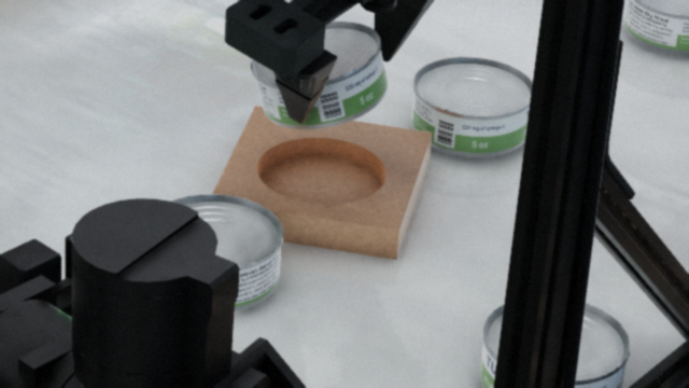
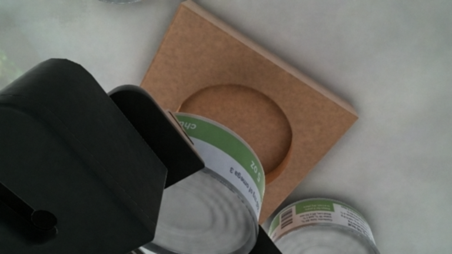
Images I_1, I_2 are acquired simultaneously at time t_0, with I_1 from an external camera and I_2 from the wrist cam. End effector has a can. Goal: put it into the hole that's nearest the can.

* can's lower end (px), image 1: (326, 99)
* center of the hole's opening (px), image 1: (321, 170)
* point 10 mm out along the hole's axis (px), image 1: (322, 157)
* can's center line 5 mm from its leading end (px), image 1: (324, 93)
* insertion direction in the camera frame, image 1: [-0.06, 0.85, 0.52]
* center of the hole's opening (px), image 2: (230, 142)
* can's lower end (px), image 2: (194, 167)
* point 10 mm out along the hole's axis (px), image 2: (228, 149)
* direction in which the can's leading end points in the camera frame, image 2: [0.24, -0.62, 0.74]
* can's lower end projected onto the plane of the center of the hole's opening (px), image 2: (208, 133)
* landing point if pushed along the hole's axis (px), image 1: (322, 157)
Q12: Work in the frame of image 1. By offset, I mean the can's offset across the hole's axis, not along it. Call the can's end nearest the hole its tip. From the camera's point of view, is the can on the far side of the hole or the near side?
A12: The far side
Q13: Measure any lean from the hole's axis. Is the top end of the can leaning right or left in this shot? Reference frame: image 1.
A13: Left.
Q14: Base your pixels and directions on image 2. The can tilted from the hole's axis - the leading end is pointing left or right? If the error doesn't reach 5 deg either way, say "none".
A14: none
